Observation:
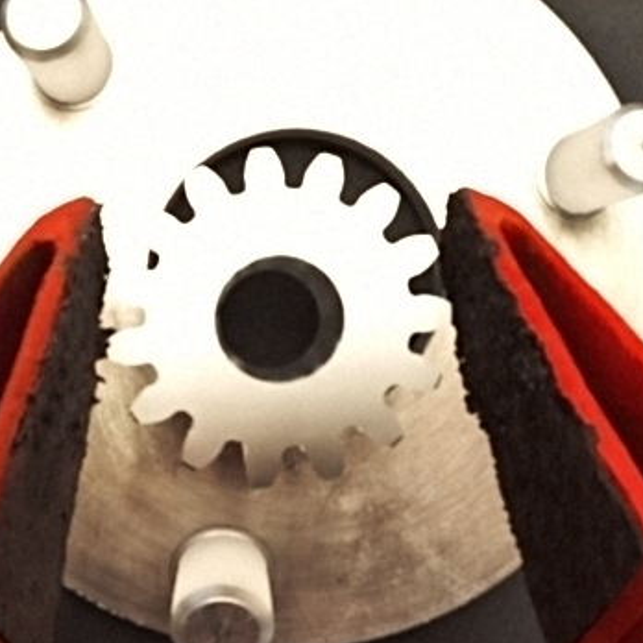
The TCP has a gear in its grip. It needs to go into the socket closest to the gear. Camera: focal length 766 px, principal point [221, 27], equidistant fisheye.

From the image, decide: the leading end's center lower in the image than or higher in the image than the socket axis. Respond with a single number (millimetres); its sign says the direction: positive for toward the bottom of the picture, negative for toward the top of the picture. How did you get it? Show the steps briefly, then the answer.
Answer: Leading end at [269, 319], socket at [298, 274]
Gap along the axis ≈ 11.4 mm
Pushed straight in, it lands at [265, 316]
Its miss has a component of 42.0 px toward the bottom of the picture
Scale that way ≈ 5.92 px/mm
Offset = 42.0 / 5.92 = 7.1 mm
So: 7.1

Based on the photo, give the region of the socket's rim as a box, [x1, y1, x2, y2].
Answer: [147, 127, 445, 422]

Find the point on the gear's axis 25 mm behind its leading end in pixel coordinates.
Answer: [279, 318]

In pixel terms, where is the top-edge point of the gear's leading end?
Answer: [267, 182]

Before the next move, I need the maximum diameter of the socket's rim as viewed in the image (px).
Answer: 300 px

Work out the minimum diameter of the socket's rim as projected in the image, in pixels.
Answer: 290 px

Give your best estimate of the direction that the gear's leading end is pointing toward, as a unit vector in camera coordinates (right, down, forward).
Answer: [0.01, 0.37, 0.93]

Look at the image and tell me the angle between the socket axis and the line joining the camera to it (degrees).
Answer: 5°
